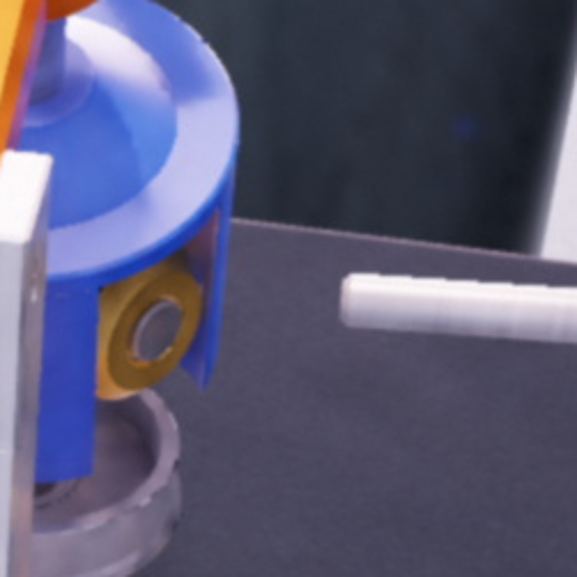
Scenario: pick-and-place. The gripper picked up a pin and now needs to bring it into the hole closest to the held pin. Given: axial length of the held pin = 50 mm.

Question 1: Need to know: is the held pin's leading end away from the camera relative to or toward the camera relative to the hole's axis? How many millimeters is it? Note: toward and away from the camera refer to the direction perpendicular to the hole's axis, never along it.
Hard to tell from this view: somewhere between 3 mm toward and 9 mm away. I'd look again from closer, or from another side.

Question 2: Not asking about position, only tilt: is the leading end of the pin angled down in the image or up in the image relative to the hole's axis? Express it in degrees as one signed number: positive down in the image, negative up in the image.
3
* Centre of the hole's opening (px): x=35, y=270
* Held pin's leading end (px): x=341, y=299
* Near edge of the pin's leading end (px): x=341, y=299
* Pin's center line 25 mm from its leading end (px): x=568, y=315
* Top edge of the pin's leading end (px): x=343, y=273
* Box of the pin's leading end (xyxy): [338, 273, 343, 325]
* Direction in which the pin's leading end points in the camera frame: [-0.98, -0.08, 0.20]
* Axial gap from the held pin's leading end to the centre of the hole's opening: 35 mm
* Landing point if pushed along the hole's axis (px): x=36, y=264
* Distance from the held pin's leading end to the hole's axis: 1 mm
